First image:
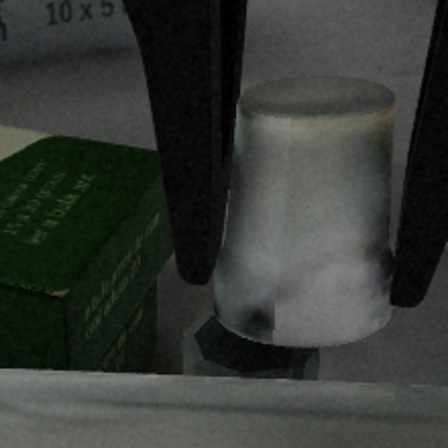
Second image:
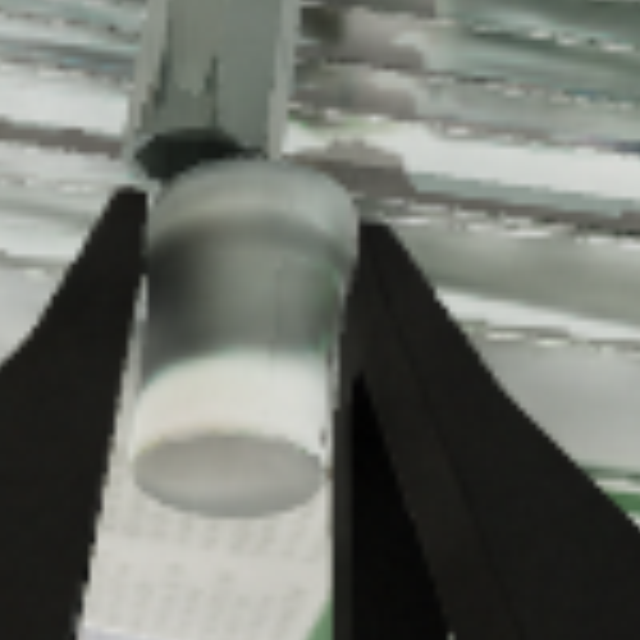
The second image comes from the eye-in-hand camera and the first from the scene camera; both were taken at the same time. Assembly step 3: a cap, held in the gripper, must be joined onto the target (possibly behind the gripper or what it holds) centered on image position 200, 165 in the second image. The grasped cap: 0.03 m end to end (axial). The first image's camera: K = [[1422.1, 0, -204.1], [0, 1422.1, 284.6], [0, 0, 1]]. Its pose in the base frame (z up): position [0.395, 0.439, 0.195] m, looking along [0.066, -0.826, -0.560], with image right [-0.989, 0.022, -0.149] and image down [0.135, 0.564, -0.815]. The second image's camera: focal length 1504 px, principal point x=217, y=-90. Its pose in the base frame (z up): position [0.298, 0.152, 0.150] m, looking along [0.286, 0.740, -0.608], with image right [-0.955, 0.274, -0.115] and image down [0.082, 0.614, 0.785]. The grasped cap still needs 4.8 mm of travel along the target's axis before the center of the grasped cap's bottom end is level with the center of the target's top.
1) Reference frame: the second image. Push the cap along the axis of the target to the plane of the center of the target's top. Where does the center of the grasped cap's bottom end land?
x=256, y=173
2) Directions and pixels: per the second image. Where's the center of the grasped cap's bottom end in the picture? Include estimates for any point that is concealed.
x=252, y=214
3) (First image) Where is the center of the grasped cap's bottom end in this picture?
x=300, y=313
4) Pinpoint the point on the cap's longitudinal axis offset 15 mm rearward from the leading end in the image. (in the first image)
x=308, y=206
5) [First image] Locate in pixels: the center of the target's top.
x=250, y=338
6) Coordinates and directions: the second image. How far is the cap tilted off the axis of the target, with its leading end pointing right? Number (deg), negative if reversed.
-1
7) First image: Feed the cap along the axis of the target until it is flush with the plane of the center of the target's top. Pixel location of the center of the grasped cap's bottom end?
x=298, y=342
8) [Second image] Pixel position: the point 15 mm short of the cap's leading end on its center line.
x=240, y=338
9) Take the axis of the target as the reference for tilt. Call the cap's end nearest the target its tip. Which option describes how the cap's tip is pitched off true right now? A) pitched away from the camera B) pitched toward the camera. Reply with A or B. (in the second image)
A
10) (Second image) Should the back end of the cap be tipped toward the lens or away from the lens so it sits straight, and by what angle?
Away from the lens, 10°
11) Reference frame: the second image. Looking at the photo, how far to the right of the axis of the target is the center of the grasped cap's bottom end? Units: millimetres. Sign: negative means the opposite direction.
6.1
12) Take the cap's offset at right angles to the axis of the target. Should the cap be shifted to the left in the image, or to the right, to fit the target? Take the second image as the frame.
It should be shifted to the left.
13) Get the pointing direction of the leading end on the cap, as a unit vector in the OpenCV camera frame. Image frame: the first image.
[0.08, 0.90, 0.42]
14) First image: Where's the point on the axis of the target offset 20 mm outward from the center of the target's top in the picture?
x=255, y=212
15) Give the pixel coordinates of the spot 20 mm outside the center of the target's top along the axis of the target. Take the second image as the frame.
x=175, y=344
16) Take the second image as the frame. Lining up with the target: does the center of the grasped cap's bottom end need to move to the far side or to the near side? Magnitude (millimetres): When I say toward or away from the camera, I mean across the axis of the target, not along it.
0.2 mm to the near side
